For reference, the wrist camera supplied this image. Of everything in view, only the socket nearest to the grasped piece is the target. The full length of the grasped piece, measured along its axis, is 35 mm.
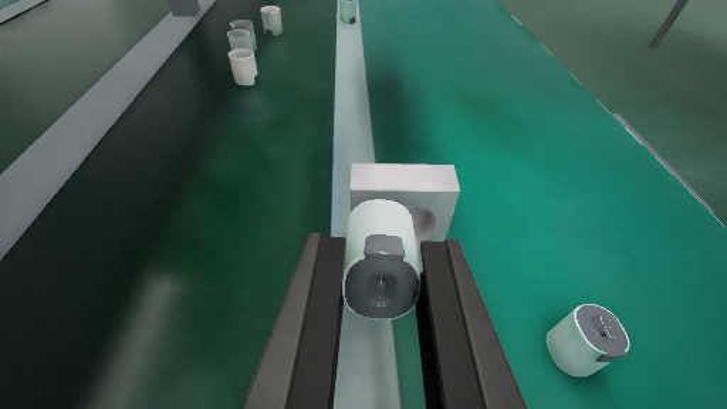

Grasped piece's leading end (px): [379, 230]
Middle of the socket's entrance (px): [405, 227]
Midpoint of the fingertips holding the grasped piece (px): [381, 265]
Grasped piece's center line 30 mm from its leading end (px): [380, 279]
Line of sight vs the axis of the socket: 51°
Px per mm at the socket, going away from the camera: 1.3
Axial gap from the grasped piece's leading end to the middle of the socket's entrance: 15.0 mm
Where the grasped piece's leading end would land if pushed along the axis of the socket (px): [379, 204]
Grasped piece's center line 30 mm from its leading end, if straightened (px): [380, 296]
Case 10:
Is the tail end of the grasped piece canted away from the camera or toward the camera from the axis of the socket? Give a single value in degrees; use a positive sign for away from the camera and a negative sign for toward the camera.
-18
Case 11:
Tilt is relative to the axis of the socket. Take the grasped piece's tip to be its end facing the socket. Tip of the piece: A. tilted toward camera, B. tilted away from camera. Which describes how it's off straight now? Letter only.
B
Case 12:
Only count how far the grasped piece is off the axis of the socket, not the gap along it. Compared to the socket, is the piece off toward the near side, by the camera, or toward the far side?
Toward the near side, 16.7 mm.
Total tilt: 18°
